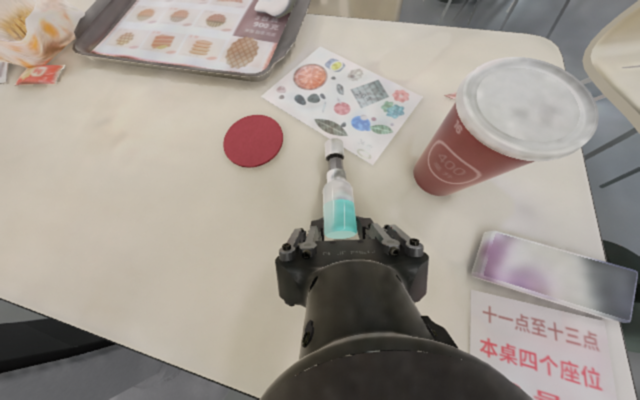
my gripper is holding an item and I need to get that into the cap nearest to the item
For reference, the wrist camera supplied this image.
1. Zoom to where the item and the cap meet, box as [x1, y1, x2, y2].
[270, 110, 370, 210]
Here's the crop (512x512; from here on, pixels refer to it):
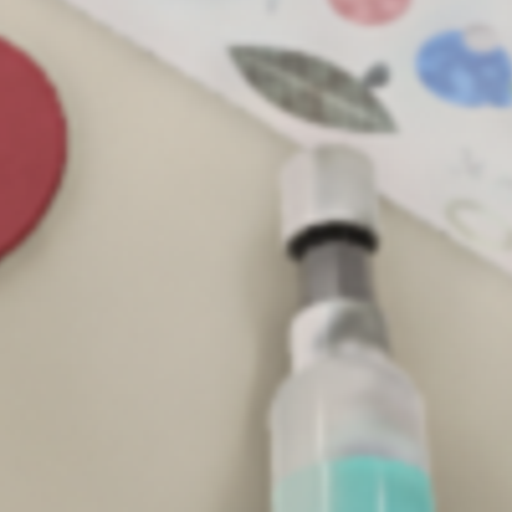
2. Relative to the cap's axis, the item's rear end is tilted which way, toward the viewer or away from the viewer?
toward
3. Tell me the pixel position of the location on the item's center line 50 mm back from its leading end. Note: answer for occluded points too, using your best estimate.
[347, 435]
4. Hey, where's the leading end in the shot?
[335, 265]
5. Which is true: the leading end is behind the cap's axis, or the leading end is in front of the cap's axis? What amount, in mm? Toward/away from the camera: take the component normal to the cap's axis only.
Unclear from this view: probably between 1.0 mm behind and 12.0 mm behind. I'd look again from closer, or from another side.
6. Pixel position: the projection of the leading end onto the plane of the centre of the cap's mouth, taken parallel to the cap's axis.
[334, 252]
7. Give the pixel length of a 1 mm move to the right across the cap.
3.9
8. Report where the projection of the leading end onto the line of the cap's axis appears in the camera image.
[333, 259]
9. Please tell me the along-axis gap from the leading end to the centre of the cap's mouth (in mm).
3.8 mm
